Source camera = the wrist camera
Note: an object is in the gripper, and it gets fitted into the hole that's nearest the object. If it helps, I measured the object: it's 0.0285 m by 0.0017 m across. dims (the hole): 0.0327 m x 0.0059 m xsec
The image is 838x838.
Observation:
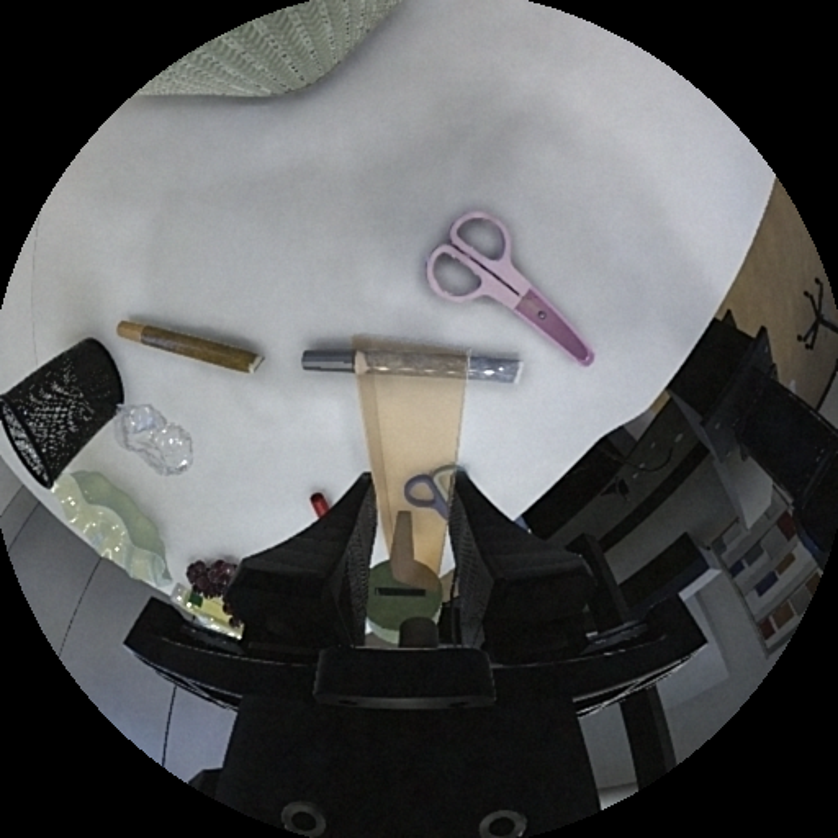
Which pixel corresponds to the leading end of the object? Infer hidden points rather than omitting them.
[414, 584]
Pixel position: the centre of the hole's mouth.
[400, 592]
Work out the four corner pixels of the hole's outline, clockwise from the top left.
[377, 587], [423, 589], [423, 596], [376, 594]
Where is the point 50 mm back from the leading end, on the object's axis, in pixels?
[413, 554]
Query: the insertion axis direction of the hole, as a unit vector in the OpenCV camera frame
[-0.01, 0.84, 0.54]
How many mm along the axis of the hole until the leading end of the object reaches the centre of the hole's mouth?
Hard to tell at this size: about 2 to 25 mm. A closer look would help.
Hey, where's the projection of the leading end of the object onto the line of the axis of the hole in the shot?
[398, 580]
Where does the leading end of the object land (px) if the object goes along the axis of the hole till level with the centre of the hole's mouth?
[414, 596]
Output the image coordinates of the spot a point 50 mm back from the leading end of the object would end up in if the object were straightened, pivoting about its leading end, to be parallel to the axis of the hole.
[414, 544]
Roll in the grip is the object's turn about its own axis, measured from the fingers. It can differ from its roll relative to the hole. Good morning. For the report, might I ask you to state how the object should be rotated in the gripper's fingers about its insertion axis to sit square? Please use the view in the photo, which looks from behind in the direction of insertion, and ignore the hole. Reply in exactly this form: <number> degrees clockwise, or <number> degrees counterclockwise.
19 degrees counterclockwise
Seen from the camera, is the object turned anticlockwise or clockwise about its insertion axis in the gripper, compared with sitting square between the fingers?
Clockwise
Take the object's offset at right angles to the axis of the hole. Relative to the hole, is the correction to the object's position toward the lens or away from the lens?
Away from the lens
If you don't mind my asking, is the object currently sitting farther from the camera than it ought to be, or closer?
closer
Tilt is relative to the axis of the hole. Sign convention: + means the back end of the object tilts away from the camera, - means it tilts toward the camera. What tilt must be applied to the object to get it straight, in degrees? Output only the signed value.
+7
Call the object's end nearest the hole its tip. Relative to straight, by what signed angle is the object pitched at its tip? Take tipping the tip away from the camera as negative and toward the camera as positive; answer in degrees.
-7°
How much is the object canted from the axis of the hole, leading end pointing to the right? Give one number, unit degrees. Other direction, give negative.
1
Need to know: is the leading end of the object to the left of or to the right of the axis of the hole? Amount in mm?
Right, 10 mm
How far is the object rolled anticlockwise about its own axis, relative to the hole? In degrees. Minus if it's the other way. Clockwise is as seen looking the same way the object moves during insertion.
-18
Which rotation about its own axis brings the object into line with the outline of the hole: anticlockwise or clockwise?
Anticlockwise
